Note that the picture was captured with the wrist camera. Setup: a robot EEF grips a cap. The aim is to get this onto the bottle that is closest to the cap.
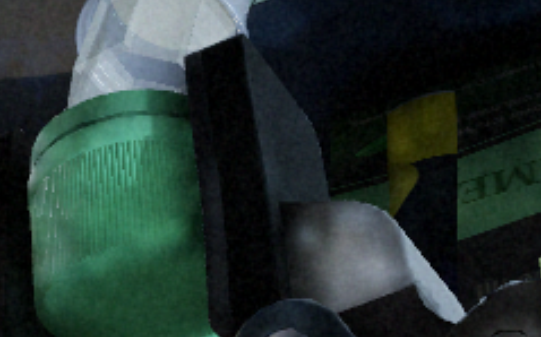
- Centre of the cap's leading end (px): (134, 153)
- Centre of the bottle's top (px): (142, 108)
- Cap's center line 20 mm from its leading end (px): (149, 301)
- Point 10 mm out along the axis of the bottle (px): (127, 158)
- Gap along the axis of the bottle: 9.1 mm
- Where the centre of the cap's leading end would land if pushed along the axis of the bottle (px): (146, 108)
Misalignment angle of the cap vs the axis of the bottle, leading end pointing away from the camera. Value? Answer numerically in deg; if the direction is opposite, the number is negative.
-11
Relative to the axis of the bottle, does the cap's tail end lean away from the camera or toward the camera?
Away
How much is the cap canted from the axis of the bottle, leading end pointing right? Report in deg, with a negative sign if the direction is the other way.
-18
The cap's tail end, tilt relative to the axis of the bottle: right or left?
Right
